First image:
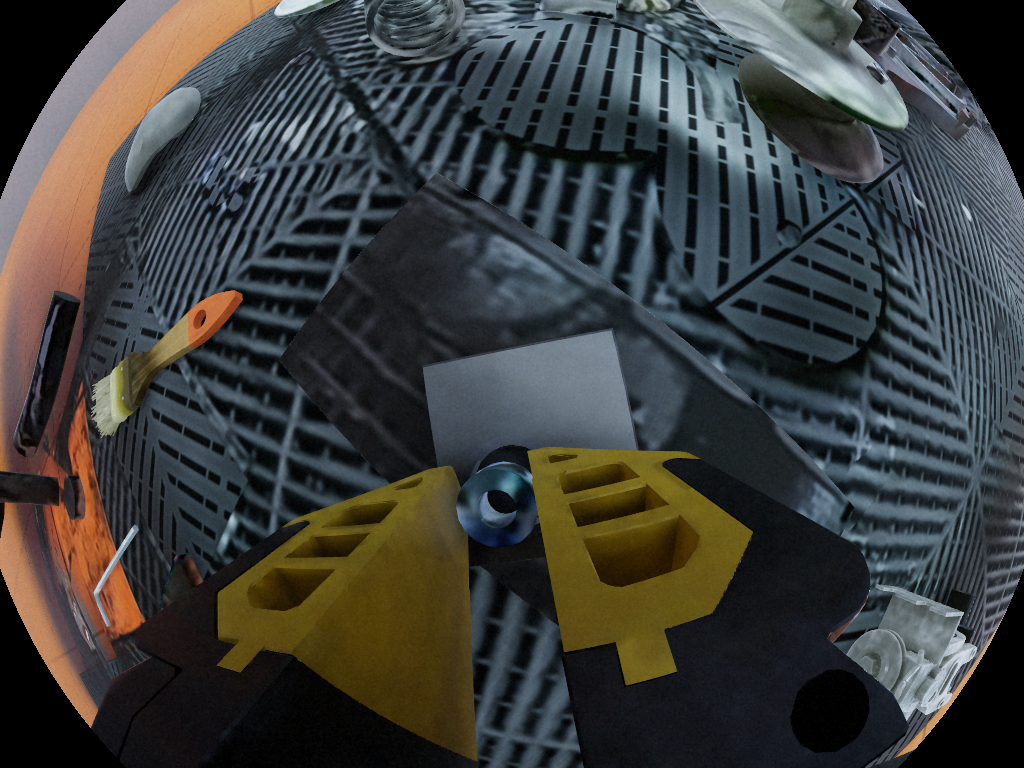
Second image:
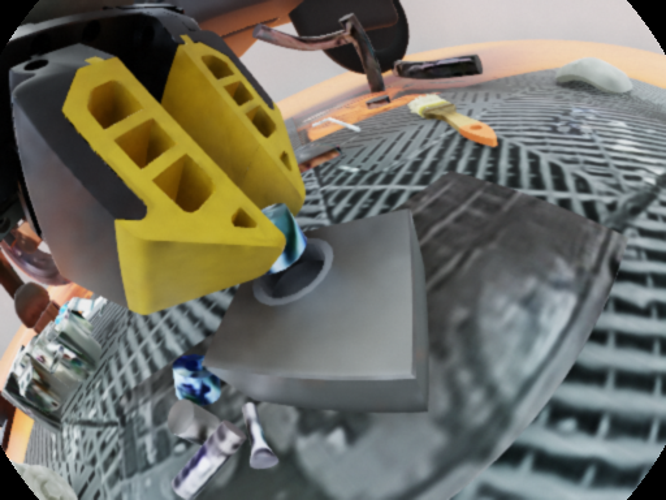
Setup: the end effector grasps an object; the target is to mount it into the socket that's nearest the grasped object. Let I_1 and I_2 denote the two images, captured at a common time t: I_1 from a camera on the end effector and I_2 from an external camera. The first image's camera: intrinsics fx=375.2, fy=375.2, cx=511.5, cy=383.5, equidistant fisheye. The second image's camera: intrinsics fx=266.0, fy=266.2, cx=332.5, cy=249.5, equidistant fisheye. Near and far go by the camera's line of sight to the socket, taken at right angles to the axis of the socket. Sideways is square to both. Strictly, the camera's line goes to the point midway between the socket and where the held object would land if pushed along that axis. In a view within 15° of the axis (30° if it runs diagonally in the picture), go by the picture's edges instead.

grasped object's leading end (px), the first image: (505, 496)
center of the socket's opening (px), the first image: (512, 488)
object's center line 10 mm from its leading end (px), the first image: (498, 505)
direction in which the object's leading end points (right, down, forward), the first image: [0.13, 0.07, 0.99]
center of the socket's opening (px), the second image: (290, 268)
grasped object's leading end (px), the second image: (282, 255)
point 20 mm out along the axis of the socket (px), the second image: (257, 217)
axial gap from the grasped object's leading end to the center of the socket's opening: 4.7 mm
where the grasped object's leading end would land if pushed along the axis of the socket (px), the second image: (289, 265)
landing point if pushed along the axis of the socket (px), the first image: (507, 493)

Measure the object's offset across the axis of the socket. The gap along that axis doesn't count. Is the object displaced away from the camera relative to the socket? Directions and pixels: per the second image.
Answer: Yes

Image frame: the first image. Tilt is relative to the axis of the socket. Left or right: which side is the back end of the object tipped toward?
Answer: Left

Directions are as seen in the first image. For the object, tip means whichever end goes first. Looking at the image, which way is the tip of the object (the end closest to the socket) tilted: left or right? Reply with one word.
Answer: right
